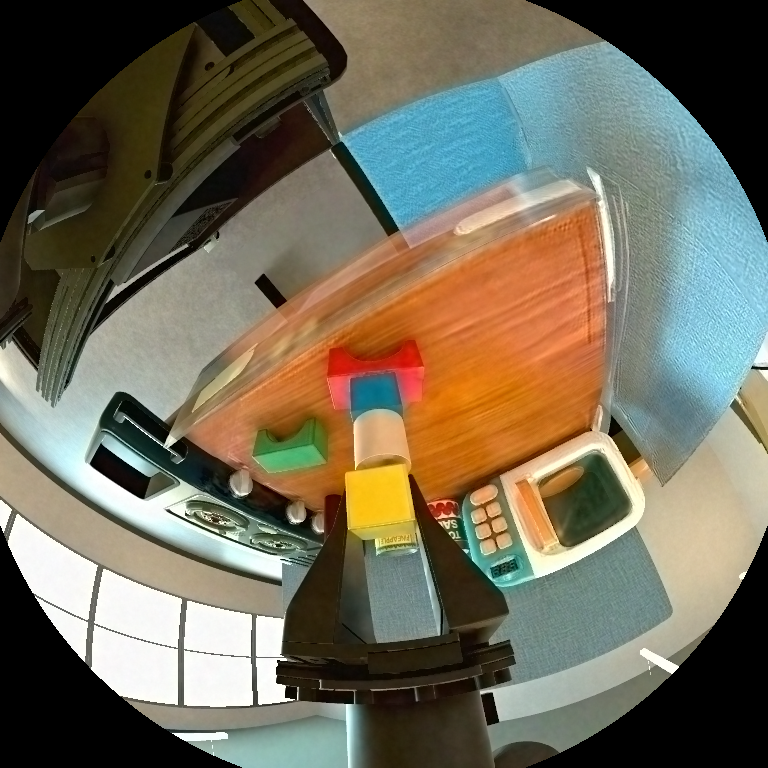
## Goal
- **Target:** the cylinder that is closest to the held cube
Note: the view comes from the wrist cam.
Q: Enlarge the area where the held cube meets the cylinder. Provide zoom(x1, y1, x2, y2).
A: zoom(320, 430, 440, 550)
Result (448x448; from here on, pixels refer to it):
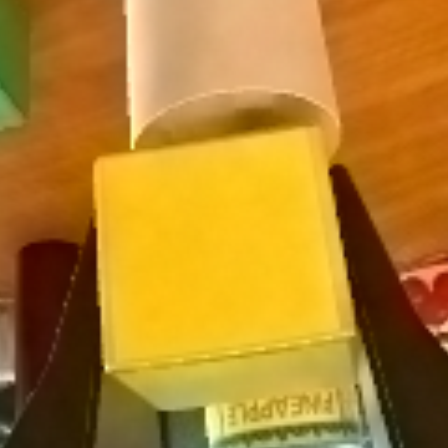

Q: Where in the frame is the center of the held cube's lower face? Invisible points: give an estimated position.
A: [223, 180]

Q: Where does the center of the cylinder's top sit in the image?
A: [237, 149]

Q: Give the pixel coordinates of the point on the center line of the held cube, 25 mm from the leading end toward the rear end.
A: [245, 356]

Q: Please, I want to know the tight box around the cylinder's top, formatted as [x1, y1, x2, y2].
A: [132, 91, 341, 199]

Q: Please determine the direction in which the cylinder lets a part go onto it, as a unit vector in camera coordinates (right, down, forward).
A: [-0.10, -0.66, 0.74]

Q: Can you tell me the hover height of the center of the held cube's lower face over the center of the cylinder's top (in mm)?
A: 3.1 mm

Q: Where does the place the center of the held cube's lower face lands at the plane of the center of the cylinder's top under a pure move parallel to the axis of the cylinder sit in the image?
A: [221, 161]

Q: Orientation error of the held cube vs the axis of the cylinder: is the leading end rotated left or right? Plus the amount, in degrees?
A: left, 1°

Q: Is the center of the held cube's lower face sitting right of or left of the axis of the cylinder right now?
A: left

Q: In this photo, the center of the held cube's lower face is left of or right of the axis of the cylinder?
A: left

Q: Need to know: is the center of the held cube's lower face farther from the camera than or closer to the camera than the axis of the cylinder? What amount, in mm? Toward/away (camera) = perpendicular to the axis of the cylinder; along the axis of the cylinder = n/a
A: farther, 2.6 mm

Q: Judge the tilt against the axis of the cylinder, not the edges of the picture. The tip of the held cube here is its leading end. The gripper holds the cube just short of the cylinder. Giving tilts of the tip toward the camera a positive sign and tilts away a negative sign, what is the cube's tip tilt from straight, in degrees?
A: +7°

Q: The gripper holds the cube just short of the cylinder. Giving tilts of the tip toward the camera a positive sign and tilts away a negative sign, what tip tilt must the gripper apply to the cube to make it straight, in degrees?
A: -7°

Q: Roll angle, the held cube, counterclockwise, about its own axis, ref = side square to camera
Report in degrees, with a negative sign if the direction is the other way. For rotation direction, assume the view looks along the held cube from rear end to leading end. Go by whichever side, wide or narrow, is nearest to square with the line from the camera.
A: +6
